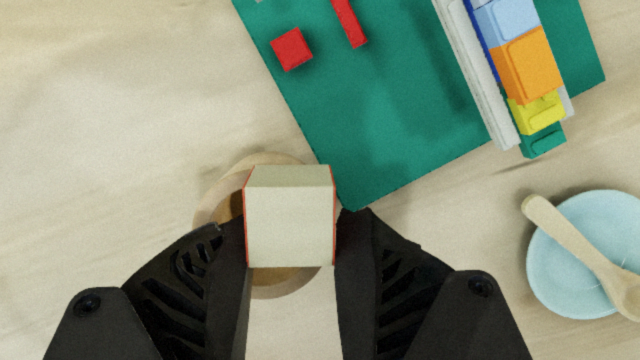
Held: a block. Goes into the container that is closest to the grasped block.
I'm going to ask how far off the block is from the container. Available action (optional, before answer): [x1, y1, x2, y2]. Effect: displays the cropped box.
[140, 0, 500, 360]
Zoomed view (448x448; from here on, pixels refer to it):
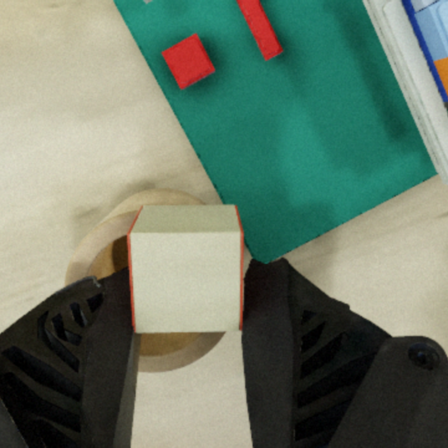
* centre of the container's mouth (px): (150, 295)
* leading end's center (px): (190, 247)
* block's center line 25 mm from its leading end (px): (187, 278)
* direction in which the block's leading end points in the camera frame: [-0.04, -0.29, 0.96]
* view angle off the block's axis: 20 degrees
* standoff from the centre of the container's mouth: 3.1 mm
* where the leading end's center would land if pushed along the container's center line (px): (190, 245)
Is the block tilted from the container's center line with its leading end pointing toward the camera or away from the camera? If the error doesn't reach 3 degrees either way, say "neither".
toward
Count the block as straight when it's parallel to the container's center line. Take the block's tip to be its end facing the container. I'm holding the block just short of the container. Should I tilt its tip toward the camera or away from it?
Away from the camera.
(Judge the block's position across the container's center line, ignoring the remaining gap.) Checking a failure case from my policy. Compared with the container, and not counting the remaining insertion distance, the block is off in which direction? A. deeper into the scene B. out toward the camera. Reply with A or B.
B
